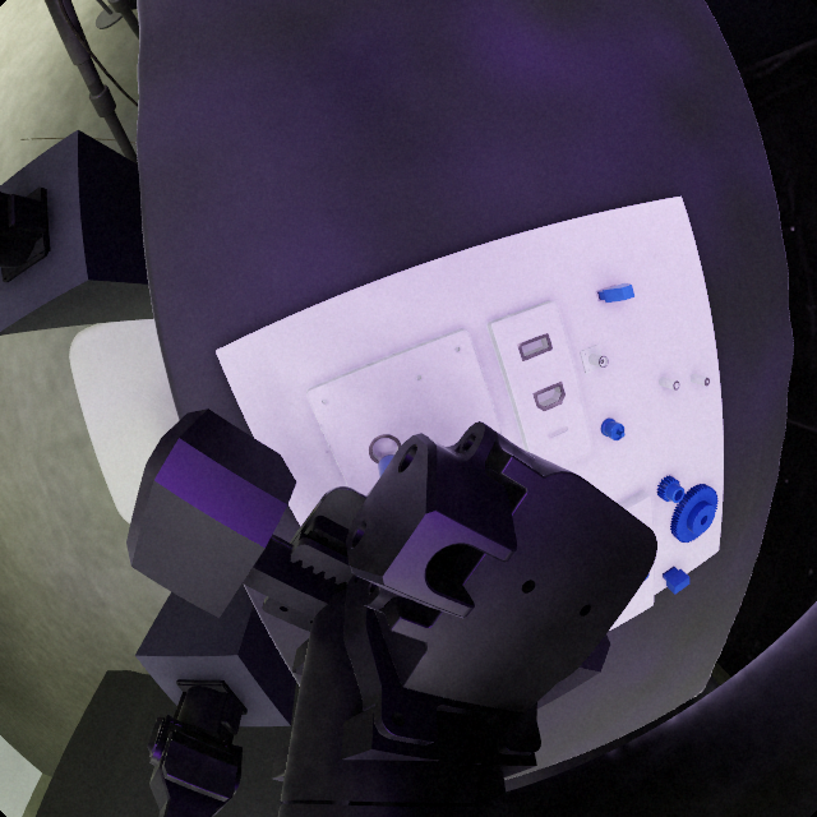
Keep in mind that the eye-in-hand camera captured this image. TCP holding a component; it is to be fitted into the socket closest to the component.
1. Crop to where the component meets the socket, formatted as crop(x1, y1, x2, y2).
crop(320, 400, 450, 530)
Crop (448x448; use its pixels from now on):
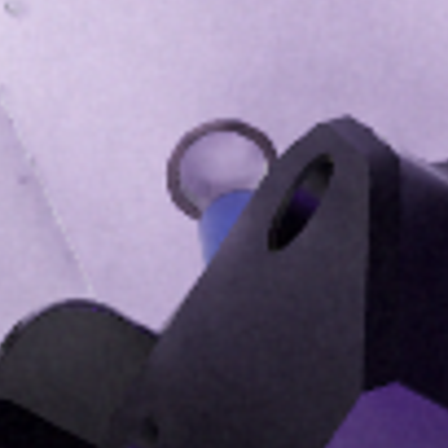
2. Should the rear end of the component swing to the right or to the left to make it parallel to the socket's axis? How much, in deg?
Unclear from this view: probably between 32° left and 4° right. I'd look again from closer, or from another side.
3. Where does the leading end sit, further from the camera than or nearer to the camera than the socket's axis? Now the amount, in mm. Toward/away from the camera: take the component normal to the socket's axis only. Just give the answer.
further, 4 mm
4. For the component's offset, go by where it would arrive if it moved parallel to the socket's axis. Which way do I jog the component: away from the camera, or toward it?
toward
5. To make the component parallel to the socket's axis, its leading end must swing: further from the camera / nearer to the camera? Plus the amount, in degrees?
Hard to tell from this view: somewhere between 9° nearer and 27° further. I'd look again from closer, or from another side.
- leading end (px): [242, 231]
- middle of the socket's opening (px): [223, 175]
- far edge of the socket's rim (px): [230, 216]
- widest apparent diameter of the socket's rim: 91 px
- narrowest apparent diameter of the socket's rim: 83 px
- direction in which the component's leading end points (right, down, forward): [-0.15, -0.19, 0.97]
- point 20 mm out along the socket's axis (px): [229, 213]
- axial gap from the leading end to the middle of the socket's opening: 20 mm
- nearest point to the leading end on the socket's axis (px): [229, 212]
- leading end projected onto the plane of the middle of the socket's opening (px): [235, 192]
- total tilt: 4°
